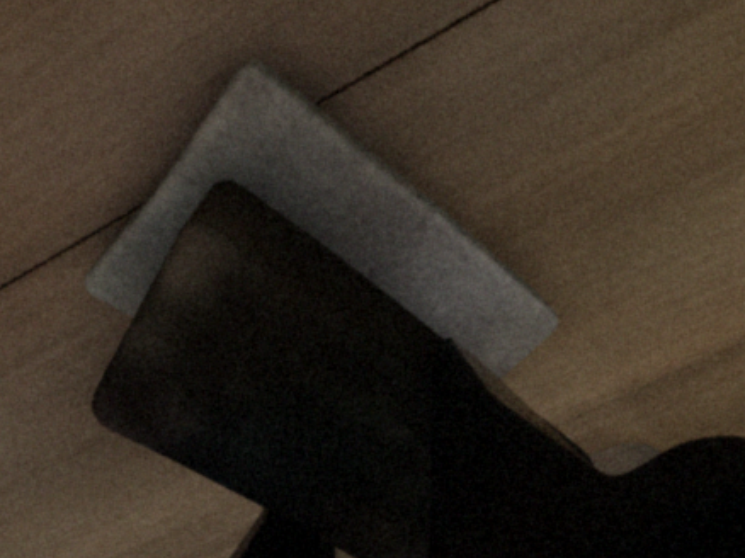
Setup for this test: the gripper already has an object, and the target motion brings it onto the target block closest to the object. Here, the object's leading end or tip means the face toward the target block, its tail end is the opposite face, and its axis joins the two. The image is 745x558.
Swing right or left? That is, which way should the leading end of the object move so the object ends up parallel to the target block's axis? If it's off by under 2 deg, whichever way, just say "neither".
Left

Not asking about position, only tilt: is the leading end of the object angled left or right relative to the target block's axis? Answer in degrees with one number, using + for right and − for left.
5.3

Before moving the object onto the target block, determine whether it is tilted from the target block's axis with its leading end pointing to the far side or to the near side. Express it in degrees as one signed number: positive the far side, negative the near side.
3.1

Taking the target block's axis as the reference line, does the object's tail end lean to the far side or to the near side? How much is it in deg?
Near side, 3.1 deg

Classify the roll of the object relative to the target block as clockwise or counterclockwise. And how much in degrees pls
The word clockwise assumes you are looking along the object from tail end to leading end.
0.0 deg

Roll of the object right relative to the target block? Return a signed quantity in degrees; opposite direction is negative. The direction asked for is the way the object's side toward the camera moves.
0.0

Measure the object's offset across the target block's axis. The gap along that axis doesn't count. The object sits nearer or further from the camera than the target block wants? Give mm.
Further, 19.0 mm.

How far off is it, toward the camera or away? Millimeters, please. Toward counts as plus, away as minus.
-19.0 mm
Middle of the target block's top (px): x=344, y=310
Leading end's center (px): x=379, y=396
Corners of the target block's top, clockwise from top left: x=248, y=60, x=571, y=327, x=404, y=465, x=77, y=291
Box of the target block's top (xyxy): [77, 60, 571, 465]
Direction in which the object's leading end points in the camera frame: [0.00, -0.41, 0.91]
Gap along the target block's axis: 13.8 mm
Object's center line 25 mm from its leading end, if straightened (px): x=400, y=483
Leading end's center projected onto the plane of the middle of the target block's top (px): x=370, y=360
